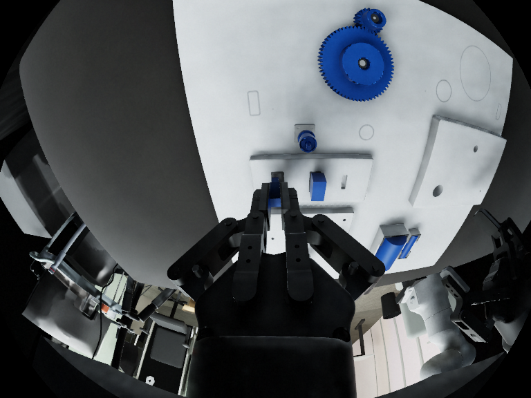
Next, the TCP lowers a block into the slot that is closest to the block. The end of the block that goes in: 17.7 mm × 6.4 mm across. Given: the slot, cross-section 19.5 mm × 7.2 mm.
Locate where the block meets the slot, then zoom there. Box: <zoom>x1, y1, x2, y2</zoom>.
<zoom>240, 140, 340, 240</zoom>
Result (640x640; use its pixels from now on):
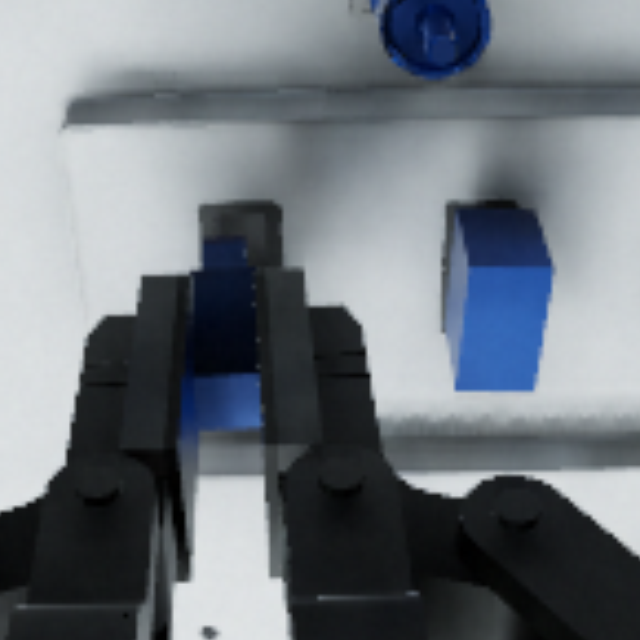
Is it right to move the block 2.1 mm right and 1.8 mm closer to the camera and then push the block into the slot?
Not yet. Swing the block's tail end 3 degrees left and 3 degrees closer to the camera, pivoting on its leading end. Then make that move, and guide it straight in.
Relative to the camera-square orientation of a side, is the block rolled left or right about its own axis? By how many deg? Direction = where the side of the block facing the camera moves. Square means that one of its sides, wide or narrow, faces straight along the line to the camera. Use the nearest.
Left, 3 degrees
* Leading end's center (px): [227, 286]
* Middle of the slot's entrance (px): [242, 271]
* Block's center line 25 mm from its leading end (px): [228, 398]
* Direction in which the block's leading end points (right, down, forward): [0.04, -0.64, 0.76]
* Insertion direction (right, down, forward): [0.08, -0.61, 0.79]
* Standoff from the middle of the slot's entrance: 1.8 mm
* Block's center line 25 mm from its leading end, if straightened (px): [219, 391]
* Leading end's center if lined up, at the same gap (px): [242, 277]
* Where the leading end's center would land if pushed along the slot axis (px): [227, 280]
